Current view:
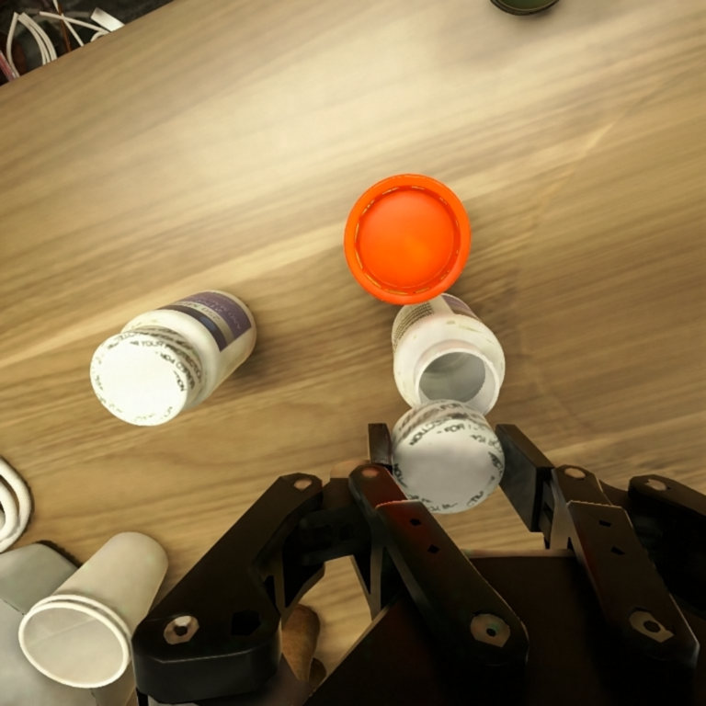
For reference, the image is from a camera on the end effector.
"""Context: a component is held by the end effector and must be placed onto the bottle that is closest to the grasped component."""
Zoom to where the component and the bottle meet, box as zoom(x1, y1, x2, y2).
zoom(250, 240, 560, 550)
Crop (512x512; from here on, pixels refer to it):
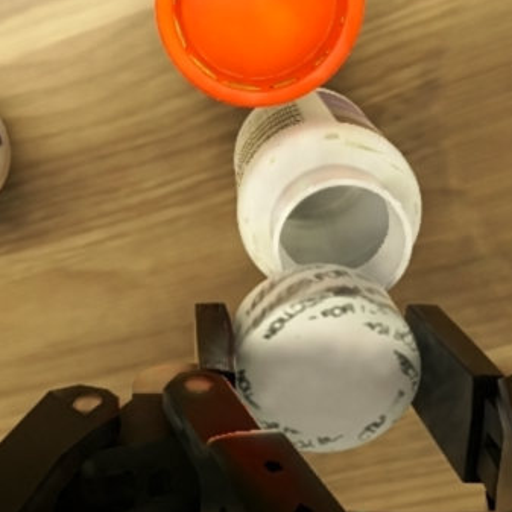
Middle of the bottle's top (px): [341, 245]
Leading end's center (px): [313, 335]
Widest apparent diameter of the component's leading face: 169 px
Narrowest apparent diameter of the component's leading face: 142 px
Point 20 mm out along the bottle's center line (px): [357, 283]
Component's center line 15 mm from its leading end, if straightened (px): [322, 370]
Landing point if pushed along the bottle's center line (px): [312, 329]
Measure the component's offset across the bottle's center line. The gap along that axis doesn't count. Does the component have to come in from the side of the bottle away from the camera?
Yes
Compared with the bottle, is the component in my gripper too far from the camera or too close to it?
It's too far from the camera.
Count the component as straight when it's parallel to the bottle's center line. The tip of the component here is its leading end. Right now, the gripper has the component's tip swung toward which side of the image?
Left
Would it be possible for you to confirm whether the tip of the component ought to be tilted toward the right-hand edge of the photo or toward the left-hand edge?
It ought to be tilted toward the right-hand edge.
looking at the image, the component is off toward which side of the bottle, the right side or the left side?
the left side
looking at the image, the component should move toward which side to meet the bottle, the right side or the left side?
the right side
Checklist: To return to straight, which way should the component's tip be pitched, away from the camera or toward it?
The tip should be pitched 4° away from the camera.
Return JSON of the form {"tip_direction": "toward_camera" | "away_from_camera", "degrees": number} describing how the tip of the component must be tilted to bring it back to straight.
{"tip_direction": "away_from_camera", "degrees": 4}
